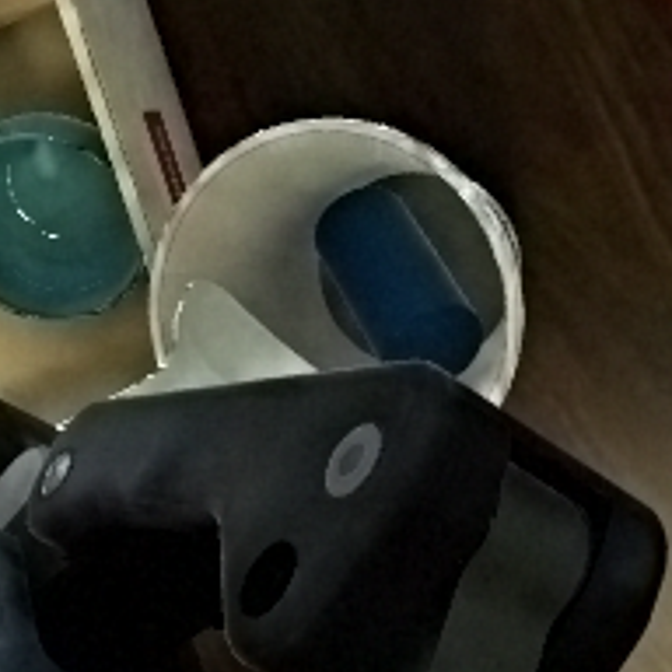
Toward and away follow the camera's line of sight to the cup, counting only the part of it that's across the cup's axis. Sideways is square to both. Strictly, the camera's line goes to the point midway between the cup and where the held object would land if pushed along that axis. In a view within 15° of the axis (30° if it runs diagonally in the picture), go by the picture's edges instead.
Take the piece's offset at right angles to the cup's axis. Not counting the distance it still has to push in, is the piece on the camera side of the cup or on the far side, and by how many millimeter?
On the camera side, 4.3 mm.
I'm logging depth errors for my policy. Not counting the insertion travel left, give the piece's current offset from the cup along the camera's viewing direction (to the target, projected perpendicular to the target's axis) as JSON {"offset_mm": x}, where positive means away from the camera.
{"offset_mm": -4.3}
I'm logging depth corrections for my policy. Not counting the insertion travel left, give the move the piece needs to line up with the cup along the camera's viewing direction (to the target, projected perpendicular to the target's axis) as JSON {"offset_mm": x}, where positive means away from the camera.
{"offset_mm": 4.3}
